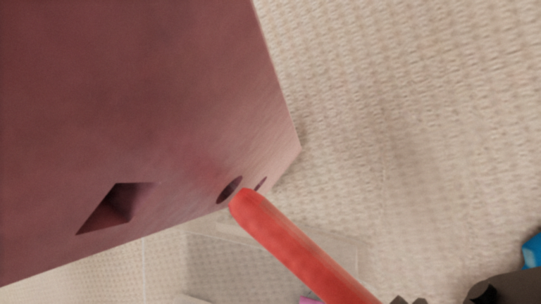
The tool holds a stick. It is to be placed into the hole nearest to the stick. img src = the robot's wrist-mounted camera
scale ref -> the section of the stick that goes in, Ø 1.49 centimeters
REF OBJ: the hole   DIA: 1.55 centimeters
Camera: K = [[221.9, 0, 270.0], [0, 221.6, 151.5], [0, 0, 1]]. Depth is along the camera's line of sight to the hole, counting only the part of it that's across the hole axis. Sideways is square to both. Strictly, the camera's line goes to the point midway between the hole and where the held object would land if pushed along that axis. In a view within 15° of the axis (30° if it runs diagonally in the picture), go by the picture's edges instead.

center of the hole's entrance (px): (229, 189)
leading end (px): (235, 195)
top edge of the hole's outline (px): (242, 176)
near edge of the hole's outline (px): (226, 186)
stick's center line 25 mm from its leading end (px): (282, 239)
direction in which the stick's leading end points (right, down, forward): [-0.74, -0.66, 0.10]
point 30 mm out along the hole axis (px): (284, 239)
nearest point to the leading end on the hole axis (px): (237, 196)
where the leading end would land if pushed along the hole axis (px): (227, 188)
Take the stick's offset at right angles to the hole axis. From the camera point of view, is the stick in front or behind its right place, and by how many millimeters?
In front, 3.5 mm
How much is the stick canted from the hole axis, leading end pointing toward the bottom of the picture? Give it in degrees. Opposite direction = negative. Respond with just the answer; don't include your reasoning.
-1
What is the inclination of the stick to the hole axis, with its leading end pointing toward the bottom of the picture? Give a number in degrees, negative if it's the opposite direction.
-1
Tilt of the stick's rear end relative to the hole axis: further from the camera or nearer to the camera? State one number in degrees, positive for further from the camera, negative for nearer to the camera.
7
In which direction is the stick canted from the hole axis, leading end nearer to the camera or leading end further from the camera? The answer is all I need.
nearer
